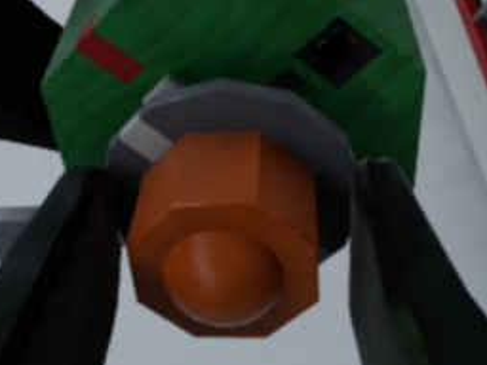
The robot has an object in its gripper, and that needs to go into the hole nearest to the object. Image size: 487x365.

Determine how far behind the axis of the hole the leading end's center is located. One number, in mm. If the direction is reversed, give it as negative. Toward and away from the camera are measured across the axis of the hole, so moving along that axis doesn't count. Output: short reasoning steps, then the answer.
Leading end at [235, 139], hole at [234, 140]
Gap along the axis ≈ 3.5 mm
Pushed straight in, it lands at [236, 126]
Its miss has a component of 13.8 px toward the viewer
Scale that way ≈ 4.2 px/mm
Offset = 13.8 / 4.2 = 3.3 mm
So: -3.3
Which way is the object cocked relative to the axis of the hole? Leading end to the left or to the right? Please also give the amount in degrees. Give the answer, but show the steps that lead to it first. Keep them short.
Leading end at [235, 139]
30 mm back along its center line: [224, 265]
If it were straight, that would be at [229, 278]
The difference has a component of 5.7 px to the left
At about 7.09 px/mm, that's 5.7 / 7.09 = 0.8 mm
Its tail end leans asin(0.8 / 30) = 2° that way, so its leading end points to the right
So: 2 deg right
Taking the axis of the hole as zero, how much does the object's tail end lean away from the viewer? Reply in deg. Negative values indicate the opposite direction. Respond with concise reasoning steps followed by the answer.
If it were straight, the object would be seen about 41° from end-on
It's seen about 36° from end-on
Its tail end leans 41 - 36 = 5° toward the viewer, so its leading end points away from the viewer
So: -5
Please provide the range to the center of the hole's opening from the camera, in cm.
13.3 cm
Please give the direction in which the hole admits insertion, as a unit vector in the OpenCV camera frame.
[0.05, -0.61, 0.79]
